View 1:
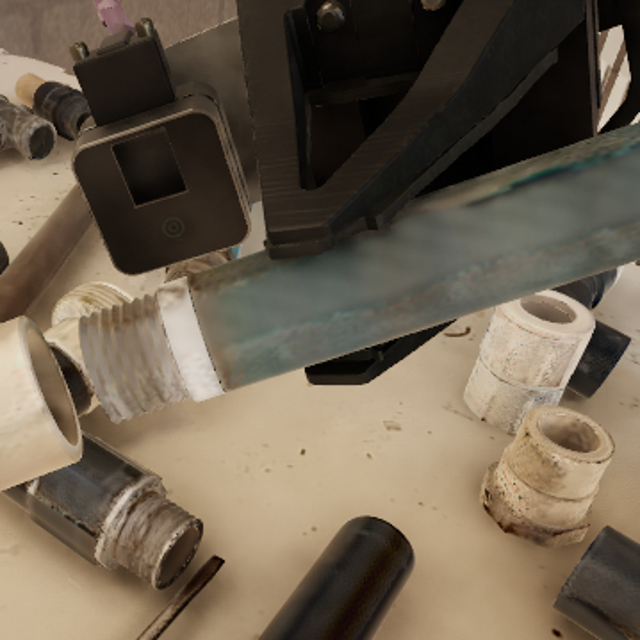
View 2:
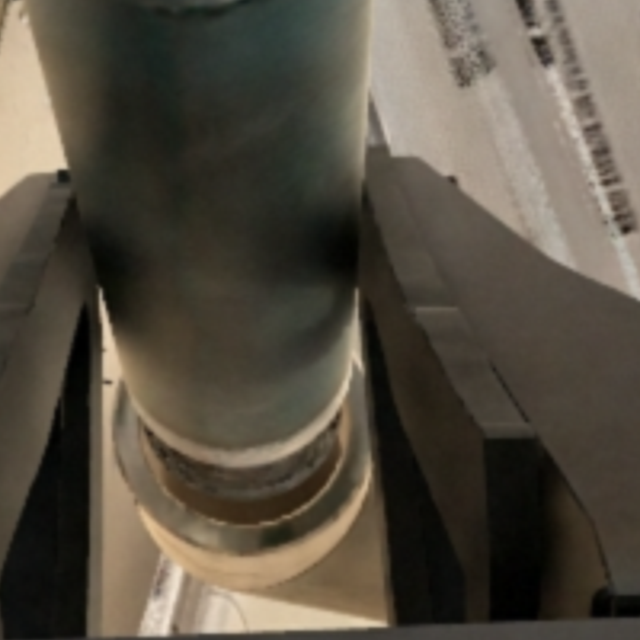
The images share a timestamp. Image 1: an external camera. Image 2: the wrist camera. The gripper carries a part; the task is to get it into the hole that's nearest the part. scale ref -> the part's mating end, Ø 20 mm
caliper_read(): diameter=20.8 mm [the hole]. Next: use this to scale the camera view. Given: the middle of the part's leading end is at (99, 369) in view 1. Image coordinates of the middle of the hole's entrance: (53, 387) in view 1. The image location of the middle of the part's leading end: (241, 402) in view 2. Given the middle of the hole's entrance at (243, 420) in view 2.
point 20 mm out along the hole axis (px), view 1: (159, 346)
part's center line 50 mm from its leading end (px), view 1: (377, 277)
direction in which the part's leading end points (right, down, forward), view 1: [-0.94, 0.31, 0.12]
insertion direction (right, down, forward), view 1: [-0.93, 0.36, 0.04]
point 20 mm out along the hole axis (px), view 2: (237, 377)
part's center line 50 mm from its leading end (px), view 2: (221, 205)
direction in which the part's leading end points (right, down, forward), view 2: [0.10, 0.44, 0.89]
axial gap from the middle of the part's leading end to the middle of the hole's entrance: 9 mm
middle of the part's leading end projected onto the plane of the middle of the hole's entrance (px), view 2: (243, 419)
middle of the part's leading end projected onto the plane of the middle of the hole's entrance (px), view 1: (53, 387)
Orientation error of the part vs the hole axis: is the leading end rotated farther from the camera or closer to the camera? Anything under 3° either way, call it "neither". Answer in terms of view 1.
farther
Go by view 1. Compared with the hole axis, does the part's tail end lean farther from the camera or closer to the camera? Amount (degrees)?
closer, 5°
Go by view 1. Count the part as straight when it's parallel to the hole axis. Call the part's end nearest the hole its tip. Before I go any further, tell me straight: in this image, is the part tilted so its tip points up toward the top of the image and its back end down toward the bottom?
Yes
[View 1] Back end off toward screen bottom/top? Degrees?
Toward screen bottom, 3°
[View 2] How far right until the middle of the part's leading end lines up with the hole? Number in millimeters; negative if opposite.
0
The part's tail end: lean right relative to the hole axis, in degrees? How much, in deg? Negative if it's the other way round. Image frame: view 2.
0
